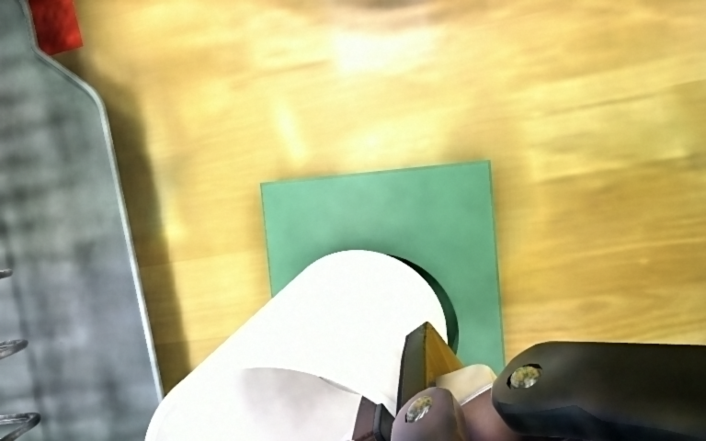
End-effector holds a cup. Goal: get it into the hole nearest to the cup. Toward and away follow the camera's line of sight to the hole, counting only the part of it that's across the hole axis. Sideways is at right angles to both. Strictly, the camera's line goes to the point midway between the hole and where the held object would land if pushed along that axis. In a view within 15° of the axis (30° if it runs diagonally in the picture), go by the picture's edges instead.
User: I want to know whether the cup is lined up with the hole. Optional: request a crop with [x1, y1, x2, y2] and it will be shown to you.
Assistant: [180, 61, 560, 441]
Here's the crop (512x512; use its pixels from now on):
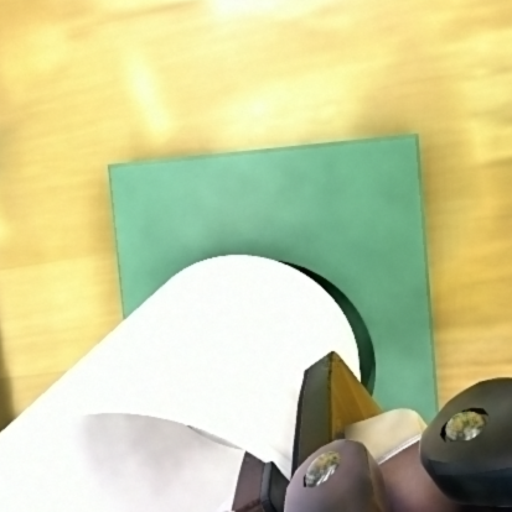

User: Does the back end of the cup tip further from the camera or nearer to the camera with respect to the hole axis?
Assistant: Further

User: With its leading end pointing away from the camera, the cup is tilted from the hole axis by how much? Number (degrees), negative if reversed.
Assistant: -11

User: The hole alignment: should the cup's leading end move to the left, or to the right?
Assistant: Right

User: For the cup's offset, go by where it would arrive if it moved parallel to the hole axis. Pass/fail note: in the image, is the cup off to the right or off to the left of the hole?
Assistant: Off to the left

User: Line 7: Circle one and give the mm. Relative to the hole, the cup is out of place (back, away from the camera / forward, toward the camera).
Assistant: Forward, toward the camera, 5.0 mm

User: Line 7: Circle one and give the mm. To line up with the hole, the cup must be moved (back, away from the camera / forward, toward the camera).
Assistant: Back, away from the camera, 5.0 mm

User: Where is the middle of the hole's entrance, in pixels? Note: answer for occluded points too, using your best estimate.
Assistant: x=265, y=365

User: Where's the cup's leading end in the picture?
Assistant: x=246, y=357

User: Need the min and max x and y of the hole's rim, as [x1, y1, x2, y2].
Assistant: [162, 259, 375, 468]

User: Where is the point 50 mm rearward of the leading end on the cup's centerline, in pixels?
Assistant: x=202, y=468

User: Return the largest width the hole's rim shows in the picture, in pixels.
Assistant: 217 px

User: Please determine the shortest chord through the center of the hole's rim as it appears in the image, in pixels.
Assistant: 204 px

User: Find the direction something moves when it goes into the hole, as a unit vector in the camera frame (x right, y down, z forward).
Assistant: [0.18, -0.07, 0.98]

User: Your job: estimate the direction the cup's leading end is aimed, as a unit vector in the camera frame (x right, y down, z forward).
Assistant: [0.21, -0.25, 0.95]

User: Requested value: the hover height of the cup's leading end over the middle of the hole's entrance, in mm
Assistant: 15.7 mm
